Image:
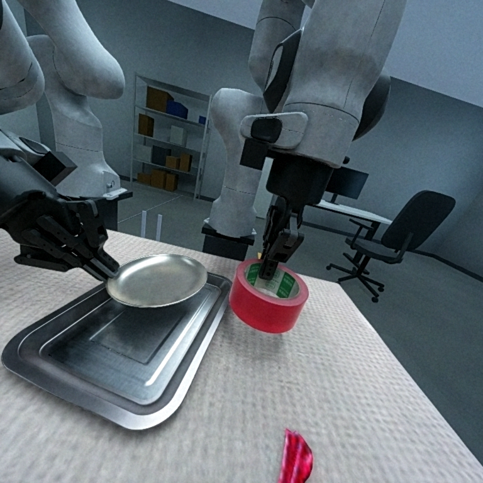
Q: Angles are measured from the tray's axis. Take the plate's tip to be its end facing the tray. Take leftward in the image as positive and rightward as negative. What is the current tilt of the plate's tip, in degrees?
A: -7°
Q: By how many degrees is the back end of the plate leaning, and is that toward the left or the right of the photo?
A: 7°, toward the left.
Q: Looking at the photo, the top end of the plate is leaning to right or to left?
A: left
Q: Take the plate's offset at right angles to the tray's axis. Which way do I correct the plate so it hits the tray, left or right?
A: left
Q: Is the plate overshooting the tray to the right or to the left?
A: right
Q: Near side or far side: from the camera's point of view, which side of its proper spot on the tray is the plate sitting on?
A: Far side
